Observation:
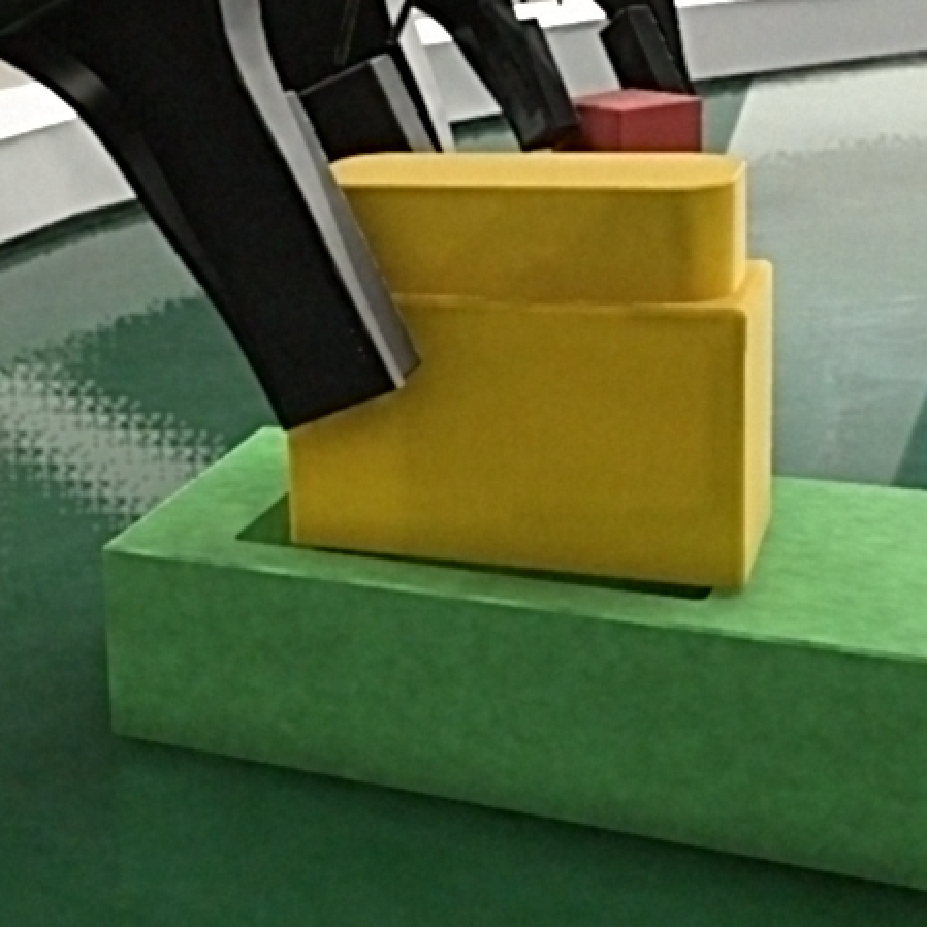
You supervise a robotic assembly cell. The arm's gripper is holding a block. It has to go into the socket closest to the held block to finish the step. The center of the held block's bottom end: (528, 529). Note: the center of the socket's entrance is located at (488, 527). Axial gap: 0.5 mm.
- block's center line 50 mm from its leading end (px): (521, 199)
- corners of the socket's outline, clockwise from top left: (230, 539), (315, 468), (752, 515), (705, 601)
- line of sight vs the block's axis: 70°
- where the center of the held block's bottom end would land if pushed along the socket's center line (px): (528, 532)
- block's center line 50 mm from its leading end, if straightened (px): (525, 199)
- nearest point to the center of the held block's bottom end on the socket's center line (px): (488, 524)

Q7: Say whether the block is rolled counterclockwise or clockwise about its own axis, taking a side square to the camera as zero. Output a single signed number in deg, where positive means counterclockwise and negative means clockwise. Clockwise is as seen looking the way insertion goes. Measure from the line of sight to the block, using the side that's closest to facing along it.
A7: -13

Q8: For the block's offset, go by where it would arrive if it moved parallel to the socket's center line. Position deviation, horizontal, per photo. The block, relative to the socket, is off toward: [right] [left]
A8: Right

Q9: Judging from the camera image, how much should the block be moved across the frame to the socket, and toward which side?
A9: 5.6 mm toward the left

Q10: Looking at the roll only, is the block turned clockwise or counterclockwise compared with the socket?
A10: counterclockwise

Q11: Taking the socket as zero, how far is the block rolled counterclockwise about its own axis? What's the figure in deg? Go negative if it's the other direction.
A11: 2

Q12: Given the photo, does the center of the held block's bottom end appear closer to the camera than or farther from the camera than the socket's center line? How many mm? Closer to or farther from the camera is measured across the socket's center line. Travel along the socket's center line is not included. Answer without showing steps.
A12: closer, 1.7 mm

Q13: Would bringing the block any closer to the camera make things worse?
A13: Yes
